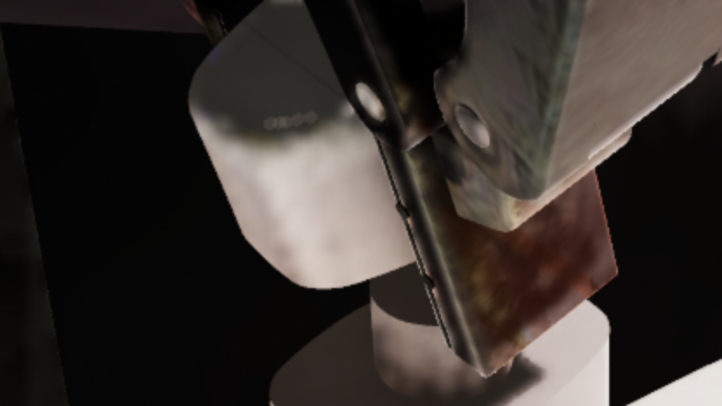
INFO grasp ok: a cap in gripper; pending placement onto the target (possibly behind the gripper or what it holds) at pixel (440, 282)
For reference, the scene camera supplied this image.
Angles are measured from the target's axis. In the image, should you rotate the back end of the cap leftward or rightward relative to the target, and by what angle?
Rightward, 11.3°
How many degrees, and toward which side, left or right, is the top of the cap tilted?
11.3 degrees, left
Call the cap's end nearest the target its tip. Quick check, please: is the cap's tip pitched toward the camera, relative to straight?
No
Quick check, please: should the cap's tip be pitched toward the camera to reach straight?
Yes
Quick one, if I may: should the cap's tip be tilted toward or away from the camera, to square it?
Toward
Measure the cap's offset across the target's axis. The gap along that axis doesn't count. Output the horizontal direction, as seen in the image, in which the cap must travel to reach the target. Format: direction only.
right
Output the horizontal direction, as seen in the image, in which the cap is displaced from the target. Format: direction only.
left
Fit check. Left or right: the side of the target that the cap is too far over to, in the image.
Left
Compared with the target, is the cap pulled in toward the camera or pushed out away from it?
Pulled in
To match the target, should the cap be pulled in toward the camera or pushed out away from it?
Pushed out
